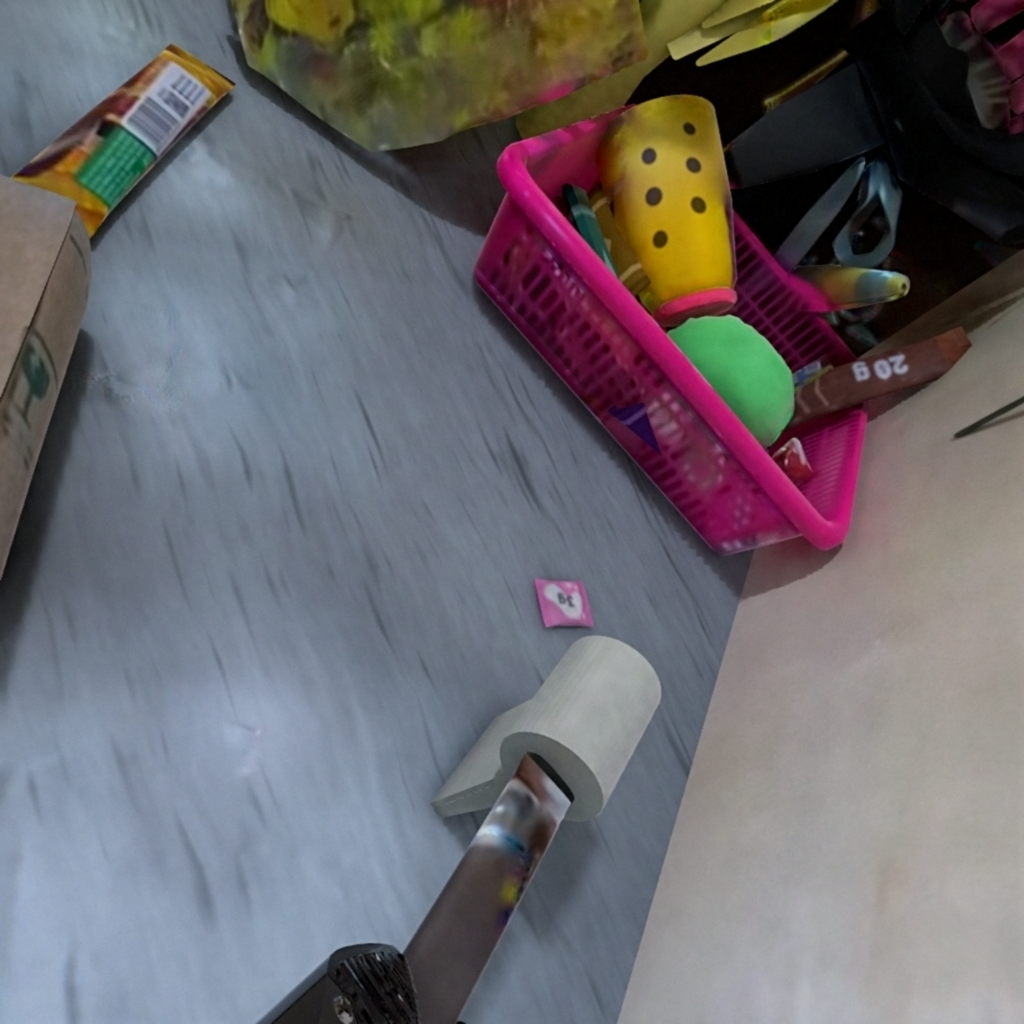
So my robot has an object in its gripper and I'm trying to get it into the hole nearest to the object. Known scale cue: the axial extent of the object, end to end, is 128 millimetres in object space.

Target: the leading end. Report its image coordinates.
[548, 777]
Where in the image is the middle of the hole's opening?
[549, 777]
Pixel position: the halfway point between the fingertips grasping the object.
[417, 999]
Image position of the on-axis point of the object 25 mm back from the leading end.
[512, 841]
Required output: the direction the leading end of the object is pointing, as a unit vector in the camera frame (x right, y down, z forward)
[0.47, -0.48, 0.74]
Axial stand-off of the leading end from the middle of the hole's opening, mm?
3.2 mm
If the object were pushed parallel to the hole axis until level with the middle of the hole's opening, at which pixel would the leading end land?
[553, 770]
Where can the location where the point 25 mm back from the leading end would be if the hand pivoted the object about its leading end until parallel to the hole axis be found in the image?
[509, 840]
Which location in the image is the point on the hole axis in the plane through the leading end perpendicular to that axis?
[545, 784]
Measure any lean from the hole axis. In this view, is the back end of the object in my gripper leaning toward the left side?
No
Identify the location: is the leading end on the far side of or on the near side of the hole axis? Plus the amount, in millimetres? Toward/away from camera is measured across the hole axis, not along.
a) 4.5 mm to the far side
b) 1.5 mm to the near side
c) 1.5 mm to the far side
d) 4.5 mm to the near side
d
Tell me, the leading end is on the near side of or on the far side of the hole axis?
Near side
